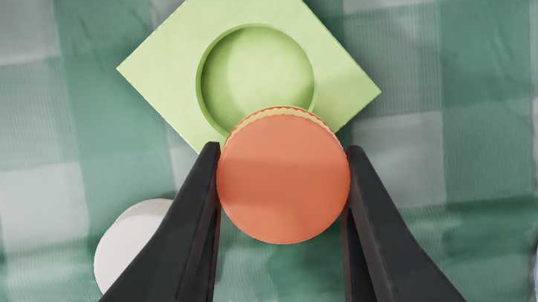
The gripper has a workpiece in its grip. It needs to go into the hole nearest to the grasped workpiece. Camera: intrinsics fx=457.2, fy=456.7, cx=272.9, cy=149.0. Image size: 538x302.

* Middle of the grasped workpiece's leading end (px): (282, 166)
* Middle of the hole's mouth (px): (256, 85)
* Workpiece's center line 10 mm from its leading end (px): (282, 175)
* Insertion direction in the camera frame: [-0.01, -0.17, 0.98]
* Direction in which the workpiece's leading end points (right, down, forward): [0.00, -0.19, 0.98]
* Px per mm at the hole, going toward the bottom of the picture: 3.6
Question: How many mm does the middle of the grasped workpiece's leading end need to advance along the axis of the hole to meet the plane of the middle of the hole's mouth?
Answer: Unclear when looking along the axis: roughly 2 to 16 mm. A side view would settle it.
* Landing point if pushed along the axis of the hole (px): (281, 159)
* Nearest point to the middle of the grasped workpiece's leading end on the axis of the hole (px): (255, 87)
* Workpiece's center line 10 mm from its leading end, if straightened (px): (283, 174)
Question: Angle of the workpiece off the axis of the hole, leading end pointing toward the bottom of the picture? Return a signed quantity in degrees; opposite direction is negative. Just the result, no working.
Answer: -0.9
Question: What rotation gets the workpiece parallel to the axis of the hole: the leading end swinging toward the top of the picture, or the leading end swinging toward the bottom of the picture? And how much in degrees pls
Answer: 0.9° down
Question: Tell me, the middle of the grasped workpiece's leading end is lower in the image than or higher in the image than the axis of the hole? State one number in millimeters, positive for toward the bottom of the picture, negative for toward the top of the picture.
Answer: 21.1
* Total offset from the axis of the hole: 22.3 mm
